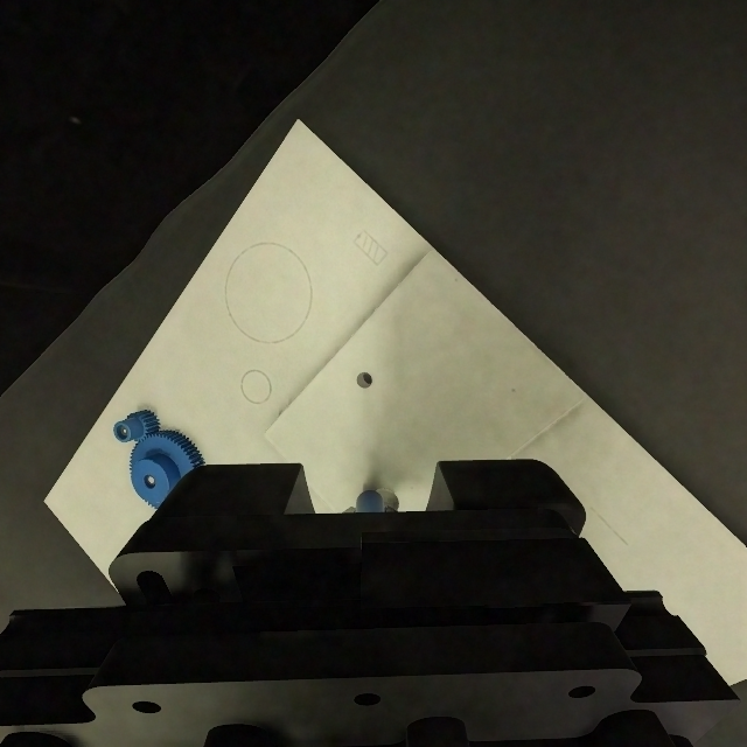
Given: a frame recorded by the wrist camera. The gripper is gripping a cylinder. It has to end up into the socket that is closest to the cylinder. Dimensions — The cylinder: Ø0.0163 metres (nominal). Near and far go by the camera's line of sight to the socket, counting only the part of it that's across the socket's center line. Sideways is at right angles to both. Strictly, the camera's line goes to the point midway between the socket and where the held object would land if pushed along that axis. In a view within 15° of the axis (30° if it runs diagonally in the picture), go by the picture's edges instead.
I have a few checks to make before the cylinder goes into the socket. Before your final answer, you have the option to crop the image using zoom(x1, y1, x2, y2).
zoom(300, 440, 420, 560)
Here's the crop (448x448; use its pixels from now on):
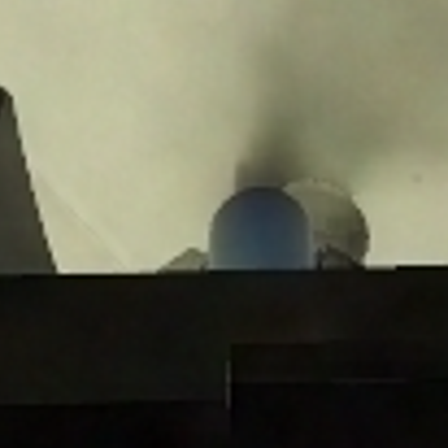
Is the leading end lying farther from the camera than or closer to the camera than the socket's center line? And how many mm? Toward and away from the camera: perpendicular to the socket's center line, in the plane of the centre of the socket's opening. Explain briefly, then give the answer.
Leading end at (260, 237), socket at (315, 231)
Gap along the axis ≈ 3.6 mm
Pushed straight in, it lands at (266, 224)
Its miss has a component of 16.2 px farther from the camera
Scale that way ≈ 5.62 px/mm
Offset = 16.2 / 5.62 = 2.9 mm
=> farther, 2.9 mm
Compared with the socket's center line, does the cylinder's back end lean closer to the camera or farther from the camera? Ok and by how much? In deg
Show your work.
Leading end at (260, 237)
10 mm back along its center line: (261, 267)
If it were straight, that would be at (243, 274)
The difference has a component of 12.7 px closer to the camera
At about 5.97 px/mm, that's 12.7 / 5.97 = 2.1 mm
Its back end leans asin(2.1 / 10) = 12° that way, so its leading end points farther from the camera
=> closer, 12°
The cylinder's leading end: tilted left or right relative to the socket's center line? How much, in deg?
left, 11°
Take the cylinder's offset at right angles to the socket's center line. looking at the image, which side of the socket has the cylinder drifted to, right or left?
left
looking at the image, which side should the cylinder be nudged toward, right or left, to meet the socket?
right
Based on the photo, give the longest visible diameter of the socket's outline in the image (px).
109 px
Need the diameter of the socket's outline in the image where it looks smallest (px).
94 px
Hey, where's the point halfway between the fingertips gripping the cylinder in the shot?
(256, 275)
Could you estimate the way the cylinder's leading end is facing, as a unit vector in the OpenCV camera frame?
[-0.02, -0.01, 1.00]
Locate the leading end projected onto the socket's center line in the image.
(311, 244)
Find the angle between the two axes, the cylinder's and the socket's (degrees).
17°
